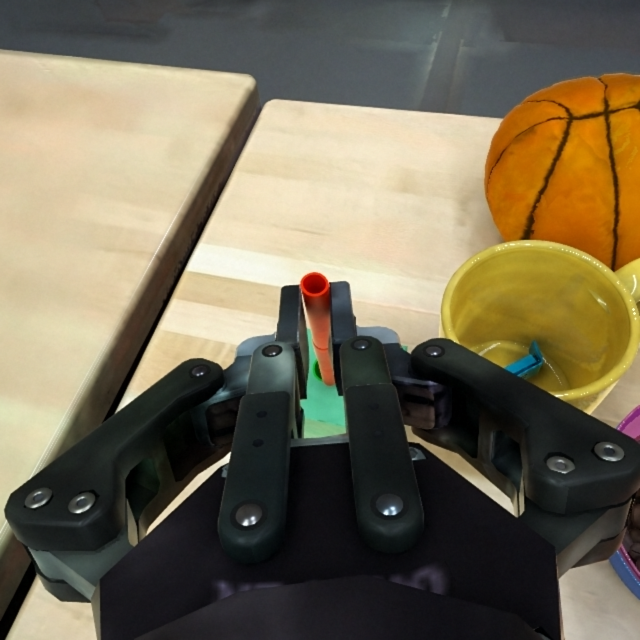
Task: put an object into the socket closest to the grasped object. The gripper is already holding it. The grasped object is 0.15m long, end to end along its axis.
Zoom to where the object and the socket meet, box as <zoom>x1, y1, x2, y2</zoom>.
<zoom>280, 310, 380, 410</zoom>
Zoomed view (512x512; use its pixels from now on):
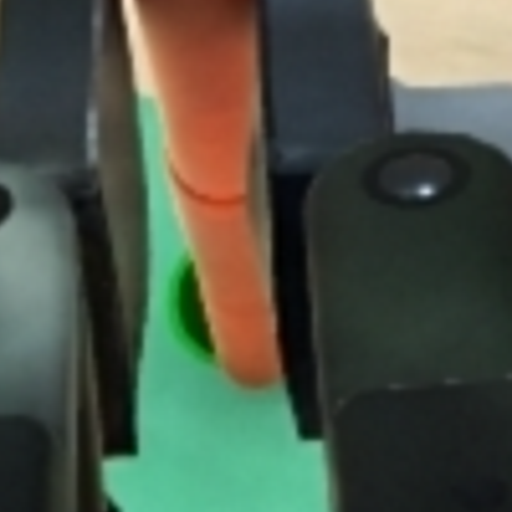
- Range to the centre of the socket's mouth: 32.9 cm
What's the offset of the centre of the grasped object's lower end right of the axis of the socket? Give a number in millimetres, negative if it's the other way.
0
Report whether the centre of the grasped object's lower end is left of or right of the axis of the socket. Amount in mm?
0 mm
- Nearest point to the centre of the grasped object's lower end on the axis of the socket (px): (241, 286)
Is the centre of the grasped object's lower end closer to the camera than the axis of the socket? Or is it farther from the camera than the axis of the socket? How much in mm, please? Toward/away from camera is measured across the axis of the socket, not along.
7 mm closer
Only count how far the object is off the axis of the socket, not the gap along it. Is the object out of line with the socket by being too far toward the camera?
Yes
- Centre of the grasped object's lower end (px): (257, 344)
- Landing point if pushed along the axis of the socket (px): (259, 353)
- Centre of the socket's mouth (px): (243, 295)
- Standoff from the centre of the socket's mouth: 2 mm
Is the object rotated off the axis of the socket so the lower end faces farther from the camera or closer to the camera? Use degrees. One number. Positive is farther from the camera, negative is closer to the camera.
+15
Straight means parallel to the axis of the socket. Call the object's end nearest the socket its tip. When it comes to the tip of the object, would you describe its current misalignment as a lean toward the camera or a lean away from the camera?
Away
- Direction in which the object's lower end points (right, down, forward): [0.05, 0.29, 0.96]
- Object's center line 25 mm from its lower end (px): (249, 296)
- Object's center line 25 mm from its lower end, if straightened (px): (232, 237)
